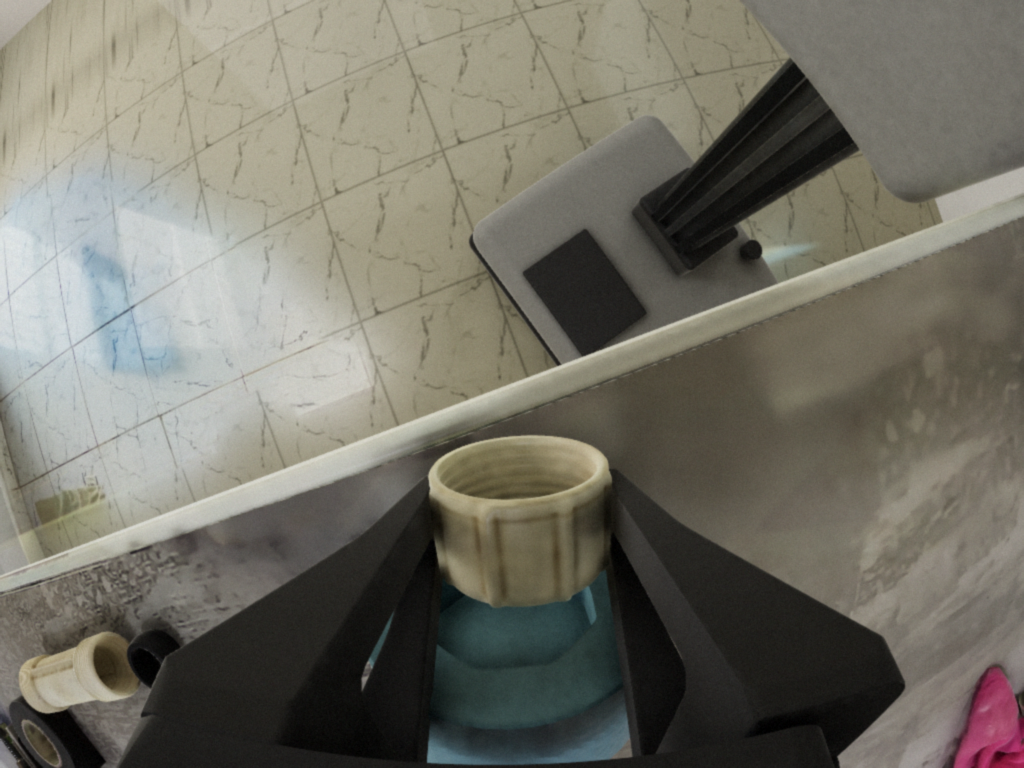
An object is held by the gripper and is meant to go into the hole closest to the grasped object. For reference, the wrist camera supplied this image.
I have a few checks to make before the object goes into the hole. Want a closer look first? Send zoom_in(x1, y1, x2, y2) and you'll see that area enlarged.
zoom_in(370, 348, 790, 768)
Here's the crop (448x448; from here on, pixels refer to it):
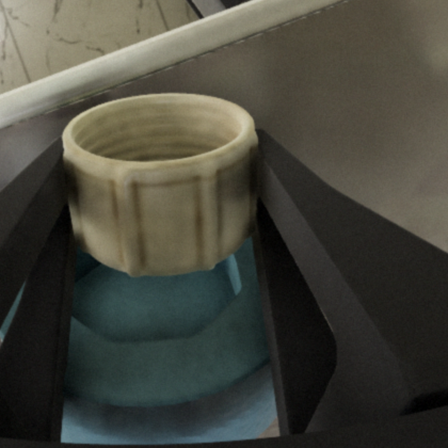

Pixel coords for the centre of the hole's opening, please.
(147, 273)

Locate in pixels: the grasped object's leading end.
(165, 230)

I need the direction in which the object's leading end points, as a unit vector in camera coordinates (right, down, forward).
[0.07, 0.97, 0.22]

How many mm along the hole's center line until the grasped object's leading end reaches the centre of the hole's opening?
13.3 mm

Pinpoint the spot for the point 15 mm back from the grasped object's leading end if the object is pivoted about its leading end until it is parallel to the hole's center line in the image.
(161, 173)

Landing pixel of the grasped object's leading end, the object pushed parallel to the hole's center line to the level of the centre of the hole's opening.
(168, 273)

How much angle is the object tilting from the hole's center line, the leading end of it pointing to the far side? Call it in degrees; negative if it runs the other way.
-6.9

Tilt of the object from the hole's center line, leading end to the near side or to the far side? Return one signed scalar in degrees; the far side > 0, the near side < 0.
-6.9

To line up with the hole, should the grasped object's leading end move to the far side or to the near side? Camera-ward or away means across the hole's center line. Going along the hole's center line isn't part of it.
far side

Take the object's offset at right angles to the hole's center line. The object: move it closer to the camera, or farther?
Farther
